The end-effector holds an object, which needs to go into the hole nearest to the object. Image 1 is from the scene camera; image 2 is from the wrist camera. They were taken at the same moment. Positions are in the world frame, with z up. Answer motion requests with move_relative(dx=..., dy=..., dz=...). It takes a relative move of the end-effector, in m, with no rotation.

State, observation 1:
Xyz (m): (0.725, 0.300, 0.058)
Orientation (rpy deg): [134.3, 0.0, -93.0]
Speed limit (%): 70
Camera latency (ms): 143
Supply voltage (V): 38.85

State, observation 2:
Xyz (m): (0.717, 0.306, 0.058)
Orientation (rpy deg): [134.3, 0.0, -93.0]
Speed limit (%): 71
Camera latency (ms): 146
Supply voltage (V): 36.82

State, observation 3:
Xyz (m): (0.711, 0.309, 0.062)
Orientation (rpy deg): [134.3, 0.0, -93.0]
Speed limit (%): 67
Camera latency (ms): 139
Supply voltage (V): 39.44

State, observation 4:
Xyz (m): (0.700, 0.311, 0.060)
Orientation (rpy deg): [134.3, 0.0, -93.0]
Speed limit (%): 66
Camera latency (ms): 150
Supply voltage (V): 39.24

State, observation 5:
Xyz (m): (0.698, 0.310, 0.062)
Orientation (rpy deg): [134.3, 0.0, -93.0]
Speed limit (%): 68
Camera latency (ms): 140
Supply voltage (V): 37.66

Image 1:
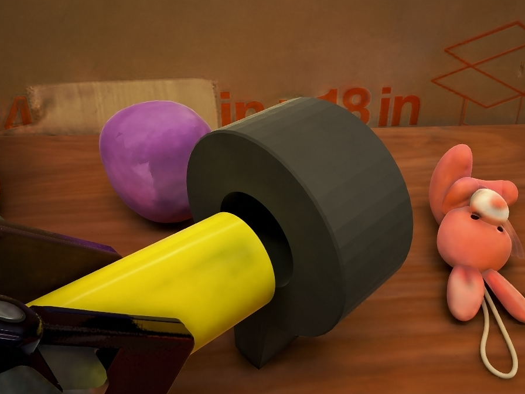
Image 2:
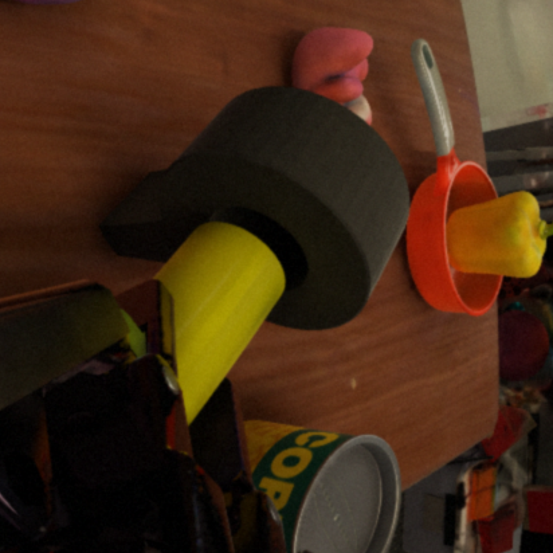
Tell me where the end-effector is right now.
(0.698, 0.310, 0.062)

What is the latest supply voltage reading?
37.66 V
